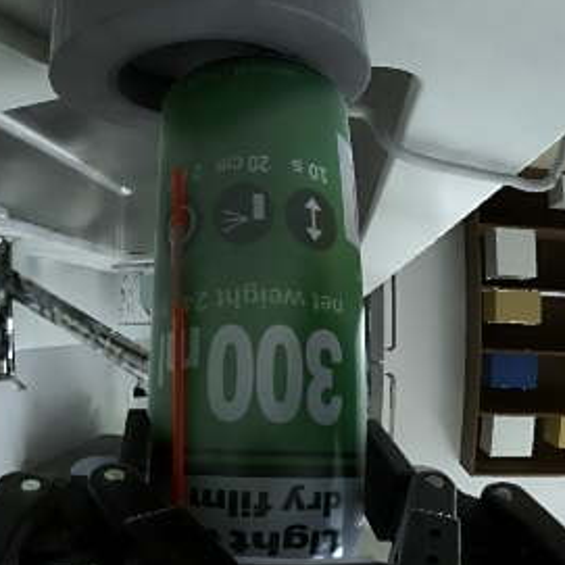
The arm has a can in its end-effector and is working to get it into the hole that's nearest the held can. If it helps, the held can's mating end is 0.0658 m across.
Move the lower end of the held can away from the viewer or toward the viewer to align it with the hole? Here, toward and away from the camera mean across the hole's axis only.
Toward
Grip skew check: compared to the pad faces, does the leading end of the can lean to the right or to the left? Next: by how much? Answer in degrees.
Left, 0.4 degrees
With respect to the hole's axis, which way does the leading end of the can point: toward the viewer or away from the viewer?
Away
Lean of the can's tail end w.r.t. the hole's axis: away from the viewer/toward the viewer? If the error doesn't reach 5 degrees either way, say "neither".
Toward
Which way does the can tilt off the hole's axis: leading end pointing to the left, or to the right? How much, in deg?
Right, 1.0 degrees
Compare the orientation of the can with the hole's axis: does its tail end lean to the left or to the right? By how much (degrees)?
Left, 1.0 degrees
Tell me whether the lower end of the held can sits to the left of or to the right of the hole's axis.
Right
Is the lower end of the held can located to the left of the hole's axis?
No
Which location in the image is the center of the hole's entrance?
(210,83)
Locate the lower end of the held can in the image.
(254,109)
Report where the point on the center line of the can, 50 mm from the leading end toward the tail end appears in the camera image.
(257,231)
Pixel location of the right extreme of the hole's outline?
(304,83)
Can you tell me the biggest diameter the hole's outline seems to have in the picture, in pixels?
188 px
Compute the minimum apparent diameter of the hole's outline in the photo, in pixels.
78 px
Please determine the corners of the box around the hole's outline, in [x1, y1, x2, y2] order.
[116, 38, 304, 116]
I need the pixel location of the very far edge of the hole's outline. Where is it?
(214,116)
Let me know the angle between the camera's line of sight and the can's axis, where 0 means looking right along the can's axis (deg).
53.0 degrees
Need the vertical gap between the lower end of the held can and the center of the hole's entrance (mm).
8.6 mm
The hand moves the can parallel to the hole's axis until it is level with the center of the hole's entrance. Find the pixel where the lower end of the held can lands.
(252,88)
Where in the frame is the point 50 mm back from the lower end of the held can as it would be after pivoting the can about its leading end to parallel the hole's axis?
(258,242)
